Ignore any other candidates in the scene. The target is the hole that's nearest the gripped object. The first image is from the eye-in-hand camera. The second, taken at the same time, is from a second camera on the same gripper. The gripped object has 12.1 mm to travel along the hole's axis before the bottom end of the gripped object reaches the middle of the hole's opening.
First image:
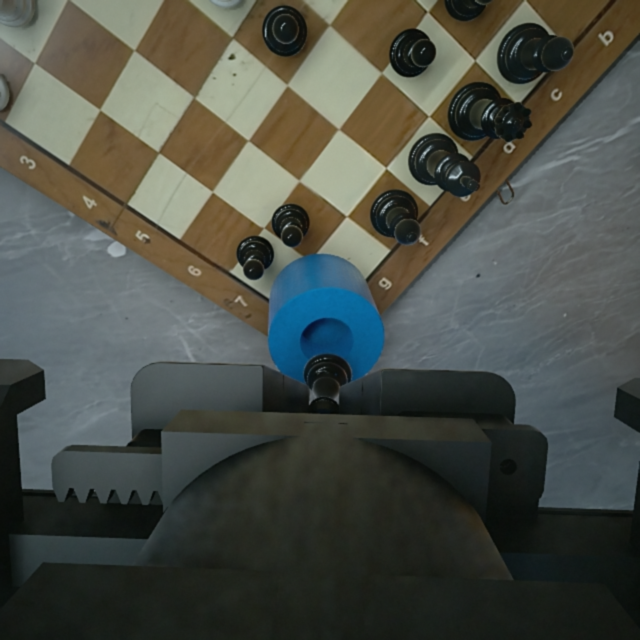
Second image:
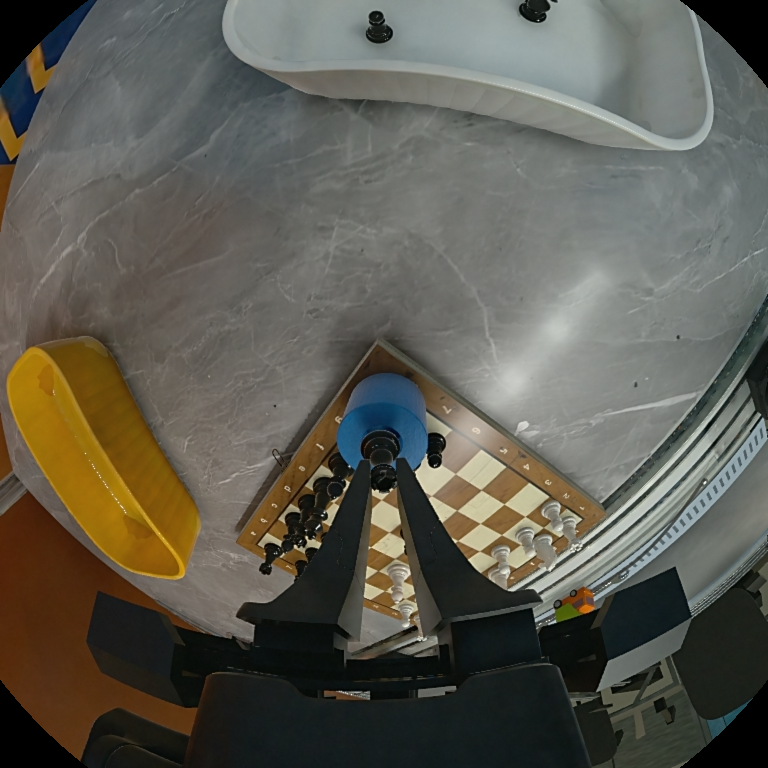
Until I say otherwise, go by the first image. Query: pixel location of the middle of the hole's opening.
[326, 341]

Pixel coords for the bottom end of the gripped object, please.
[327, 372]

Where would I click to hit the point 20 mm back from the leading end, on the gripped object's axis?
[324, 405]

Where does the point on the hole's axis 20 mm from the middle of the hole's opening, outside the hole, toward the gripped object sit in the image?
[331, 368]

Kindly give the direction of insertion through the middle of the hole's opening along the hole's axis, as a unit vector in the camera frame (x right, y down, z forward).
[-0.07, -0.45, 0.89]

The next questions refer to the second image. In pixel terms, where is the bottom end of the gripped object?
[380, 446]

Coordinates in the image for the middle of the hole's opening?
[381, 443]

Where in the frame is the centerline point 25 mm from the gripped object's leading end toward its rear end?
[383, 478]

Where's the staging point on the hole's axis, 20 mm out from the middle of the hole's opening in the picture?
[378, 467]

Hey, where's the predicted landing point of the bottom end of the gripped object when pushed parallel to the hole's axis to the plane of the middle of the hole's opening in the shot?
[382, 432]

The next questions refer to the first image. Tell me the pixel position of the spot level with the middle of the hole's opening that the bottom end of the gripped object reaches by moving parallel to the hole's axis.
[325, 355]

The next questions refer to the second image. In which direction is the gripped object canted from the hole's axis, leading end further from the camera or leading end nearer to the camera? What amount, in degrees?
further, 4°

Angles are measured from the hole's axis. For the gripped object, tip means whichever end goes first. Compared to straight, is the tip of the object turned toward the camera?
No

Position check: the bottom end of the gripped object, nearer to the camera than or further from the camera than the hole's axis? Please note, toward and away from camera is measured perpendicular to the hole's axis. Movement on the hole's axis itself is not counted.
nearer

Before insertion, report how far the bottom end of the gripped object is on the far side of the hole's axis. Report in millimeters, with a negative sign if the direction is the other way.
-6.5

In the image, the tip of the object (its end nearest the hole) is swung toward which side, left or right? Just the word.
left

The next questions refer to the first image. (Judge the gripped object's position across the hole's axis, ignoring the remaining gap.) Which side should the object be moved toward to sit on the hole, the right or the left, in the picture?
right

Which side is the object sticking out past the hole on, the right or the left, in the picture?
left
